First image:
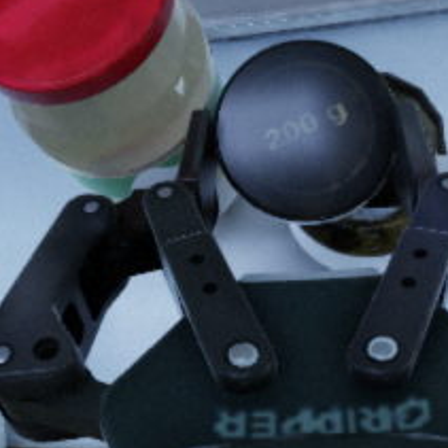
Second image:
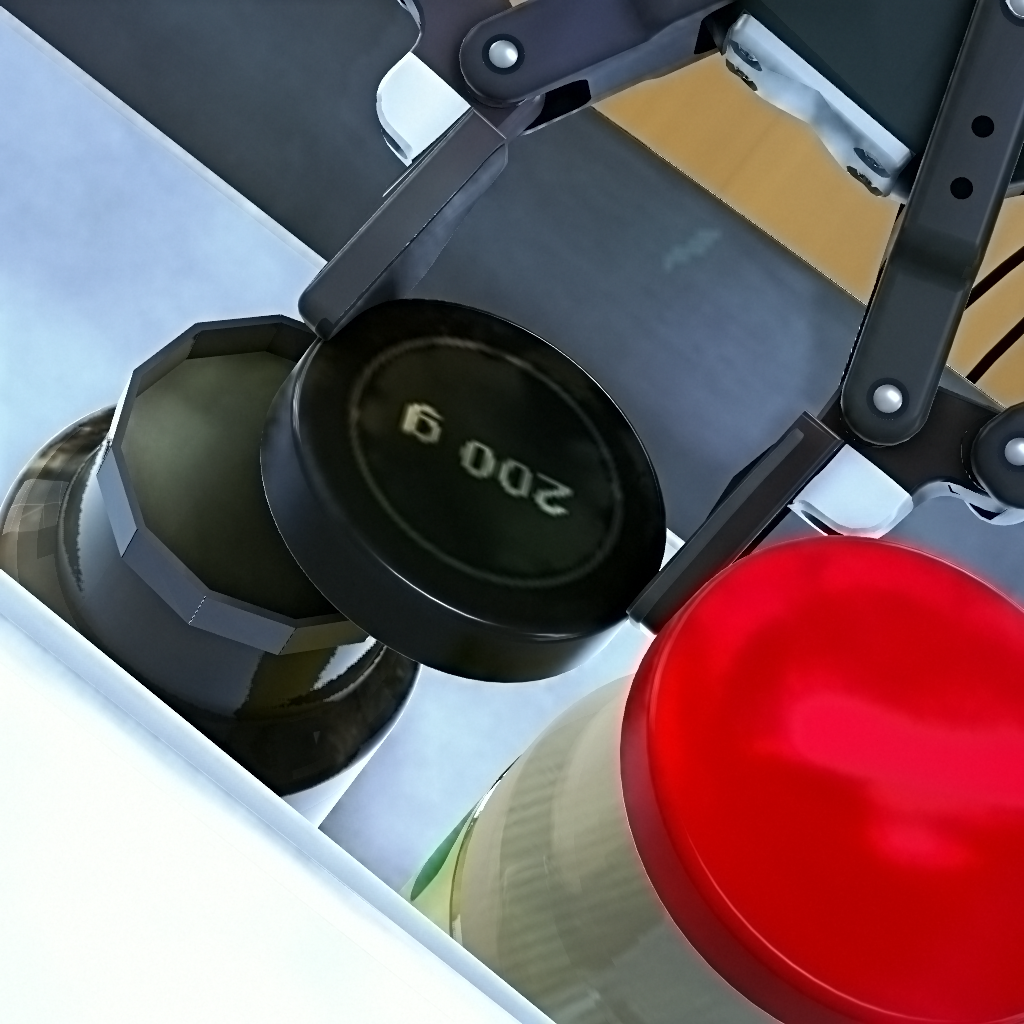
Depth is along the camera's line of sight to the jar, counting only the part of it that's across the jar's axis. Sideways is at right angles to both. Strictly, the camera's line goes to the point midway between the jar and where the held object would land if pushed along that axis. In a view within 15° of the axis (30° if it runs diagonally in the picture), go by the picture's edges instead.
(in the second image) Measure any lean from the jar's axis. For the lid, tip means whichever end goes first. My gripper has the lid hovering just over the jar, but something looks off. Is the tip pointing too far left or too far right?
Too far left.
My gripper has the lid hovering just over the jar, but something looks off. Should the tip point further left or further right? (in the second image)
Further right.
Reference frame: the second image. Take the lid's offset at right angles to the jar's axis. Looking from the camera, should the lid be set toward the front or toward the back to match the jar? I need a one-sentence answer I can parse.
It should be set toward the back.
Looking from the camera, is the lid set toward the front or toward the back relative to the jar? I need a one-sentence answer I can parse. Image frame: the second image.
It is set toward the front.
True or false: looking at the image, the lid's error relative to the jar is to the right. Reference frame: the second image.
True
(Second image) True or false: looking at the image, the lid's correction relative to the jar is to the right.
False
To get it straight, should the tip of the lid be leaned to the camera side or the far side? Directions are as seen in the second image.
Lean it 9.6° to the far side.
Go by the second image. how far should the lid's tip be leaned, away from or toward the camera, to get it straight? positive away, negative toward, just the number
+9.6°
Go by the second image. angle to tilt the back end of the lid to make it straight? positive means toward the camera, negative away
+9.6°
